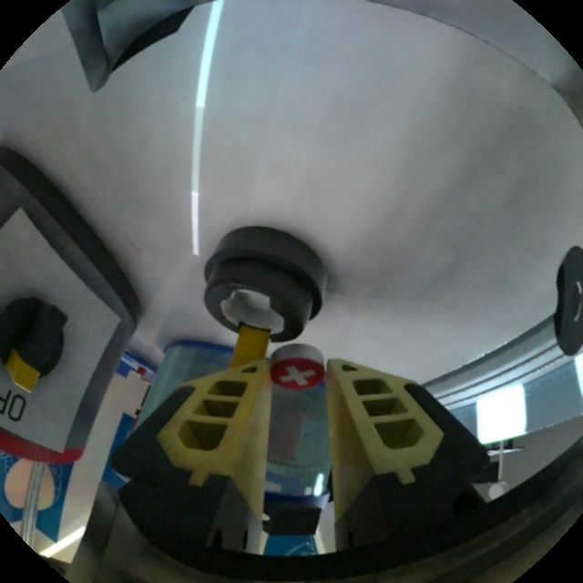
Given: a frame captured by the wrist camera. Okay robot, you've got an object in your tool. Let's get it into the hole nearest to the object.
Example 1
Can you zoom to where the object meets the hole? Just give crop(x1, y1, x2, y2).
crop(180, 160, 440, 420)
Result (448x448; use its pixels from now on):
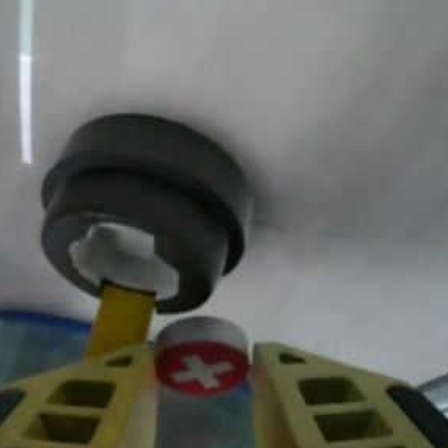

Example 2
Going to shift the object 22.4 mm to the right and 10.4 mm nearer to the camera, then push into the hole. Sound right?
No. That move goes the wrong way. Tilt the object's back end 9° to the left and 17° further from the camera, pivoting on its leading end. Move the object 22.4 mm to the left and 10.4 mm nearer to the camera. Then push it straight in.
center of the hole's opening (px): (122, 268)
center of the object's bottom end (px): (201, 344)
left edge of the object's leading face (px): (155, 337)
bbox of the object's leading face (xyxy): [155, 314, 247, 369]
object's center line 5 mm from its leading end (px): (201, 361)
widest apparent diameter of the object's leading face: 93 px
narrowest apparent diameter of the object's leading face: 54 px
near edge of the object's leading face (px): (211, 315)
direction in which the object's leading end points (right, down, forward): [0.00, -0.62, 0.78]
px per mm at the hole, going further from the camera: 2.1
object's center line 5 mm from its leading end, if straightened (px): (196, 363)
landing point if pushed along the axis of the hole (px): (208, 314)
